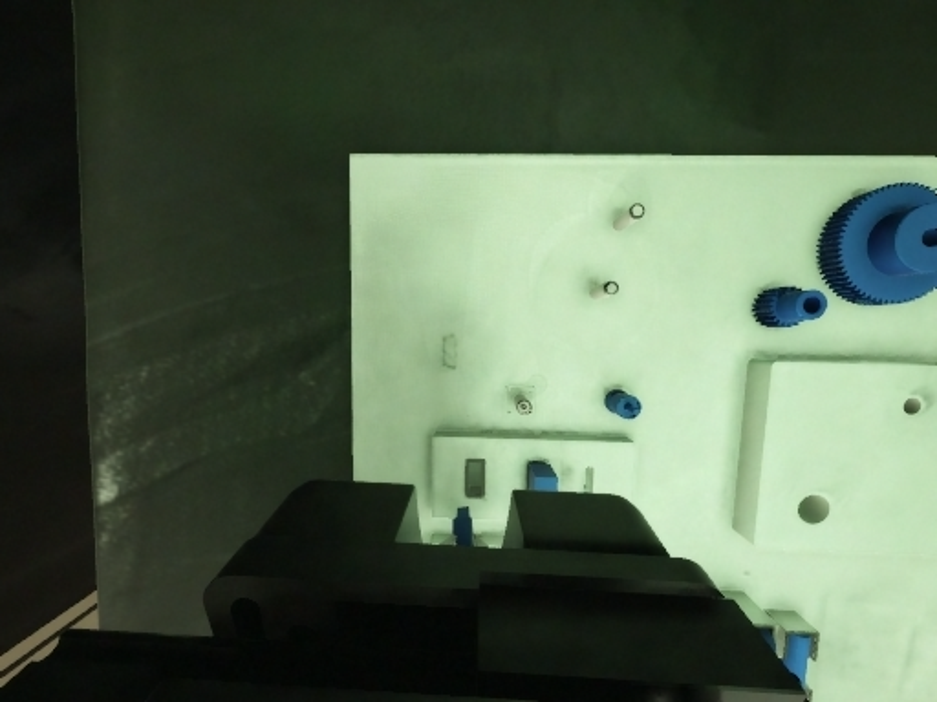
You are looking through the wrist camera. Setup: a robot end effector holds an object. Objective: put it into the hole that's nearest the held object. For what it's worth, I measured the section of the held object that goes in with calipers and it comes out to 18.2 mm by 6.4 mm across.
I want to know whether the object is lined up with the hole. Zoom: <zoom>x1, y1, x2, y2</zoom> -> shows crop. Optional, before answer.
<zoom>360, 390, 550, 580</zoom>
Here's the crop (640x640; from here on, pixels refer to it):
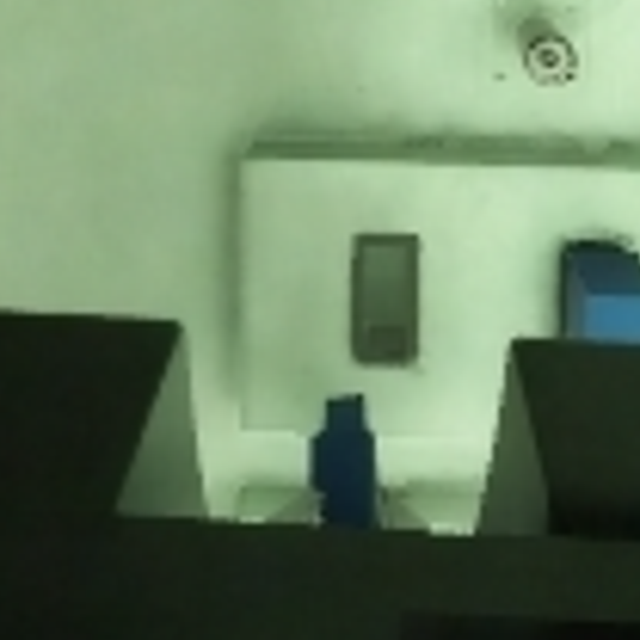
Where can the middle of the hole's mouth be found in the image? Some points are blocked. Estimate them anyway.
(384,300)
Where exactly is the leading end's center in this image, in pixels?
(352,449)
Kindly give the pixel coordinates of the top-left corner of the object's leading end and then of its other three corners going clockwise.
(325,397), (365,393), (378,500), (339,504)
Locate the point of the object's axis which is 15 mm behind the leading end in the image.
(349,521)
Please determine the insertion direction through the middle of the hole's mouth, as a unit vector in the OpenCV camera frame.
[0.03, -0.07, 1.00]
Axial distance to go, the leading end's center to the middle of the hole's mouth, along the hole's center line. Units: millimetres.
14 mm
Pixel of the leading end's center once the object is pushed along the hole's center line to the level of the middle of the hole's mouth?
(355,393)
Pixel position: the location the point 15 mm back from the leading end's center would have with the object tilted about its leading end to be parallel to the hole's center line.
(348,519)
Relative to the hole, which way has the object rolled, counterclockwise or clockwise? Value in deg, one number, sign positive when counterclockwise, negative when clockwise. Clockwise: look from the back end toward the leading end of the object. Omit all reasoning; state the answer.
8
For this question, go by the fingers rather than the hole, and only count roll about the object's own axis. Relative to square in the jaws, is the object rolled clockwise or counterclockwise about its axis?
counterclockwise
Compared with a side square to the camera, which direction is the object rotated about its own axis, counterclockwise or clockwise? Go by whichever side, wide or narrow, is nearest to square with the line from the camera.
counterclockwise
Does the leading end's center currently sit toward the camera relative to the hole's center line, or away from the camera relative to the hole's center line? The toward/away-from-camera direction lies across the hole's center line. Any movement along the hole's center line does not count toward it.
away
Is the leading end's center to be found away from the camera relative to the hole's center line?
yes
